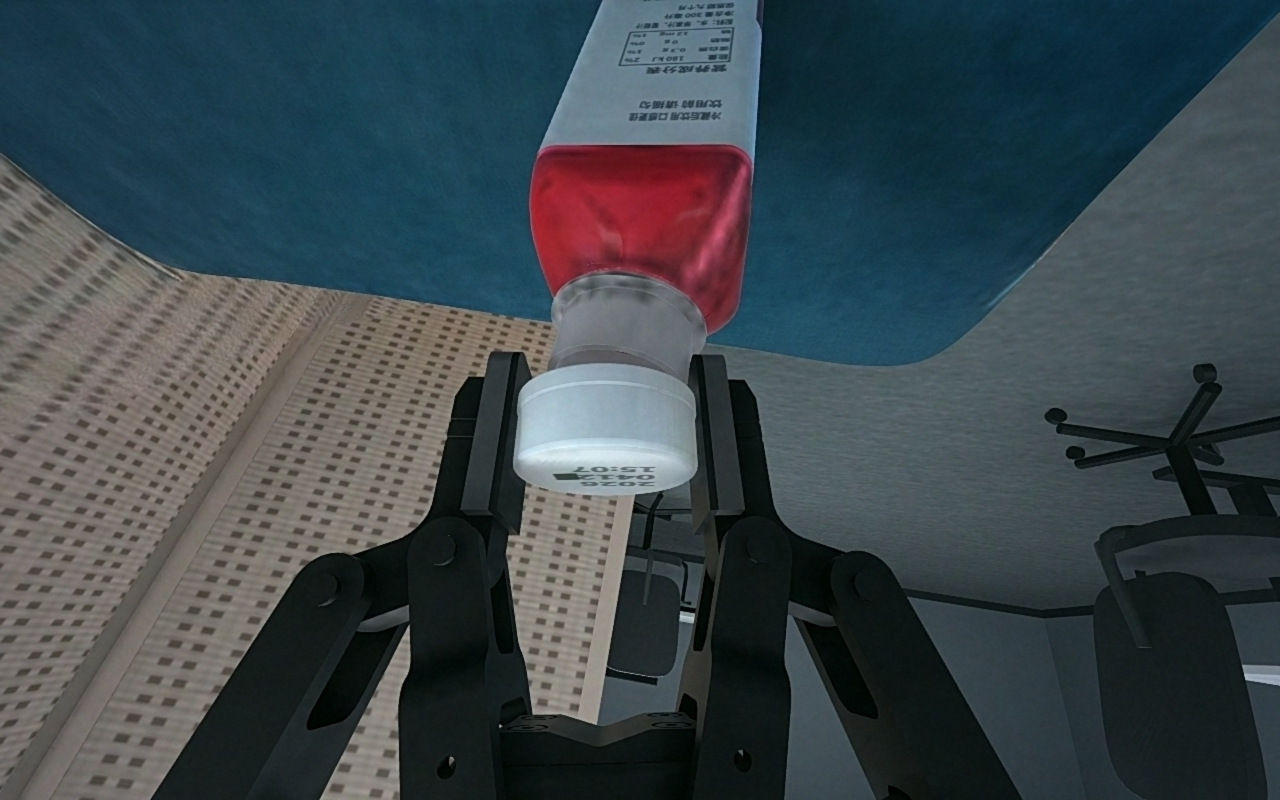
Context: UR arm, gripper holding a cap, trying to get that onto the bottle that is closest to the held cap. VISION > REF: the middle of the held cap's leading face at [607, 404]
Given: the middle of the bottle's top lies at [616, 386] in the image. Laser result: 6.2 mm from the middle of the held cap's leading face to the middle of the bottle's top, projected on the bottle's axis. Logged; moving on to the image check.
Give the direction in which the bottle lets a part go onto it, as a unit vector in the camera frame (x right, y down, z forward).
[0.16, -0.87, 0.47]
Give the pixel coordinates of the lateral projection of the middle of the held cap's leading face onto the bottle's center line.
[611, 408]
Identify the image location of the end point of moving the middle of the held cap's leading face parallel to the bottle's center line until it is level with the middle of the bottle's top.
[612, 382]
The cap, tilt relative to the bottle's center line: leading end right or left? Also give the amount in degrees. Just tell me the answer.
left, 10 degrees
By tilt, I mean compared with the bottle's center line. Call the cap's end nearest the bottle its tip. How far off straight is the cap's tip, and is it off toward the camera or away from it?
2°, toward the camera
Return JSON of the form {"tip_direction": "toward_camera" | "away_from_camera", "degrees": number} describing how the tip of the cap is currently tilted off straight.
{"tip_direction": "toward_camera", "degrees": 2}
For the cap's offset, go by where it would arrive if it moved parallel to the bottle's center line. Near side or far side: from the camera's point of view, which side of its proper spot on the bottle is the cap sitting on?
Near side
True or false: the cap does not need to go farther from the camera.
False
